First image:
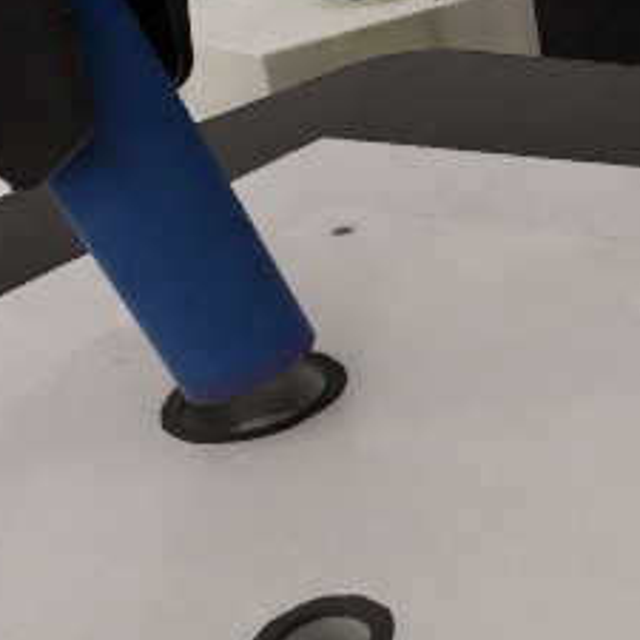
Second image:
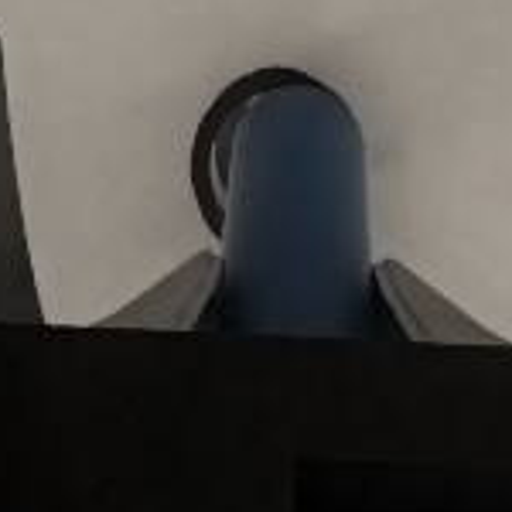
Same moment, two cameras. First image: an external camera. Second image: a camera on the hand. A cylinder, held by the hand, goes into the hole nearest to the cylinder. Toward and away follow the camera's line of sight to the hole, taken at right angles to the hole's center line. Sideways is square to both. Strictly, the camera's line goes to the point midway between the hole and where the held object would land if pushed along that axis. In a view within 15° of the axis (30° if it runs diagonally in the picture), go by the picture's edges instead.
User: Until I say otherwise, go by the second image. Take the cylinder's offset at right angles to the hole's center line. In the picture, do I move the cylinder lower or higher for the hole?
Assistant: Move it lower in the picture.
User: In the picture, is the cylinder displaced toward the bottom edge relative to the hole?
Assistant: No
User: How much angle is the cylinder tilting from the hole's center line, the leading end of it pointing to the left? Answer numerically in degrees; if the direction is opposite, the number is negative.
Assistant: 0
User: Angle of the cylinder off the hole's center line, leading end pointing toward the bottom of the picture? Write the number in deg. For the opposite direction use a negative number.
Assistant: -15
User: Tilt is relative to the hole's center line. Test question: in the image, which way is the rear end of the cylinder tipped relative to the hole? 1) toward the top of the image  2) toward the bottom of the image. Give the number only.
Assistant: 2
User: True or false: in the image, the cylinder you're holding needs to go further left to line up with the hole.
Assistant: True
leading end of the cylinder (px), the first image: (254, 368)
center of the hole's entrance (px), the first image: (253, 394)
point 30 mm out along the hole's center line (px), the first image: (173, 154)
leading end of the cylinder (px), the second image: (298, 150)
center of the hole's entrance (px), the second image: (278, 166)
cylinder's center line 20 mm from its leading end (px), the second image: (296, 249)
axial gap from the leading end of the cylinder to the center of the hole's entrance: 5.2 mm
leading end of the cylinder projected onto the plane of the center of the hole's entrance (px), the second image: (299, 140)
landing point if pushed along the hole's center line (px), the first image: (266, 405)
